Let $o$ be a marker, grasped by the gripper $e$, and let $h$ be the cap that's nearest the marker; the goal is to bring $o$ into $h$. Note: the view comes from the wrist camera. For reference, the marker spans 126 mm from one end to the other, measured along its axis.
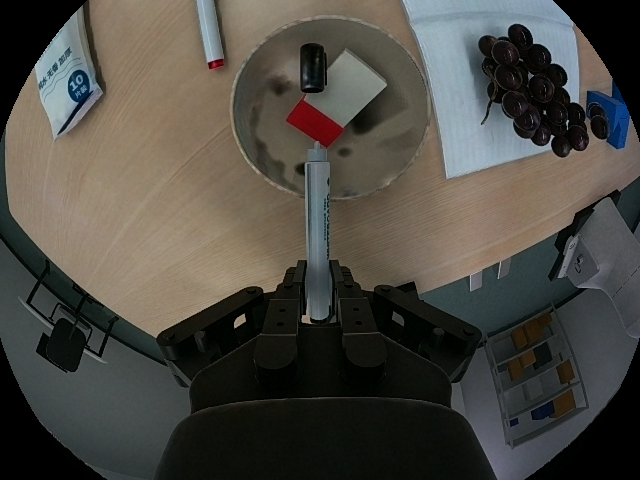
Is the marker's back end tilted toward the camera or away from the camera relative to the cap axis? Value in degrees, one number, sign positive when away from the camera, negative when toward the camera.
-4
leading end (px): (317, 141)
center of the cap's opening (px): (312, 90)
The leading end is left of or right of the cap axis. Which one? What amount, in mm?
right, 2.3 mm
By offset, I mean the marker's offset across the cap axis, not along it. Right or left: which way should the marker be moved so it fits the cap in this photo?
left
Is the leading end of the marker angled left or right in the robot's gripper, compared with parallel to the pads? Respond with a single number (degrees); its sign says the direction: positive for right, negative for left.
0
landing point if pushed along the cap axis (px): (316, 89)
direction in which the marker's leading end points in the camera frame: [-0.01, -0.95, -0.30]
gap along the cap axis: 32.6 mm
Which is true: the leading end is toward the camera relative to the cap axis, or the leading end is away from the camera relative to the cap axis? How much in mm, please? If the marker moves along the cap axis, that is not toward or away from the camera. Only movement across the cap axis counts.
Hard to tell from this view: somewhere between 5.0 mm toward and 6.0 mm away. A closer look or another angle would help.
